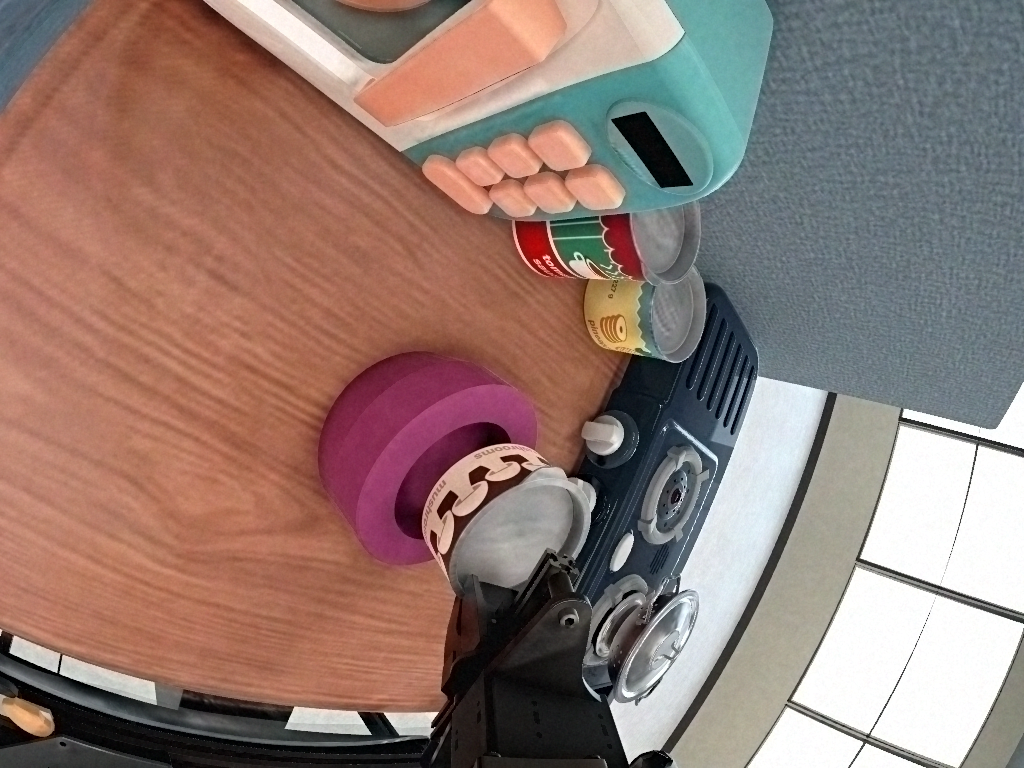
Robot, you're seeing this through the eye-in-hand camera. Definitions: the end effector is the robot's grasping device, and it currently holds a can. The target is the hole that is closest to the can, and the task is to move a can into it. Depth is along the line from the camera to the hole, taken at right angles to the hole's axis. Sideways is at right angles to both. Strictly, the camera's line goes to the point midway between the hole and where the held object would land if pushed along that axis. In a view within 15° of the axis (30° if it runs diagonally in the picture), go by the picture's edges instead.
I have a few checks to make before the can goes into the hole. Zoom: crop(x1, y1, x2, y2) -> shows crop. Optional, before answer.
crop(290, 340, 570, 620)
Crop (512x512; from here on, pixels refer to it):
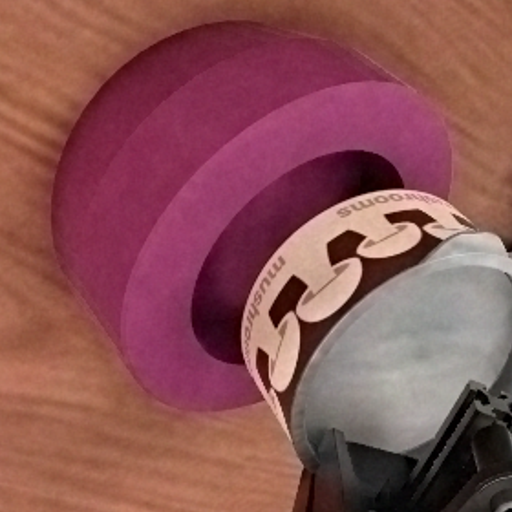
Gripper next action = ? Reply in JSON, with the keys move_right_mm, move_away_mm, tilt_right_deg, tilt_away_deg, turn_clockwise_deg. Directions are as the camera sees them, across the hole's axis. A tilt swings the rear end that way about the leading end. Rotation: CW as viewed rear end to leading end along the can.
{"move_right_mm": -2.9, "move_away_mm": -4.2, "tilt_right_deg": 4, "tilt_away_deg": 16, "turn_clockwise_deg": 0}
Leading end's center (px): (364, 304)
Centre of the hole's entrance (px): (305, 264)
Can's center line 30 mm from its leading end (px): (426, 376)
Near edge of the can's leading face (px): (291, 229)
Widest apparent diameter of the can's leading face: 263 px
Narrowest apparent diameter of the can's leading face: 187 px
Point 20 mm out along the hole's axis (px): (354, 312)
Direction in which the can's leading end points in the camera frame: [-0.50, -0.34, 0.80]
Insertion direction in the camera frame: [-0.66, -0.46, 0.59]
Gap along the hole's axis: 18.1 mm
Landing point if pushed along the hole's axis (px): (319, 262)
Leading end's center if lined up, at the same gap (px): (349, 307)
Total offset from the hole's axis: 5.1 mm
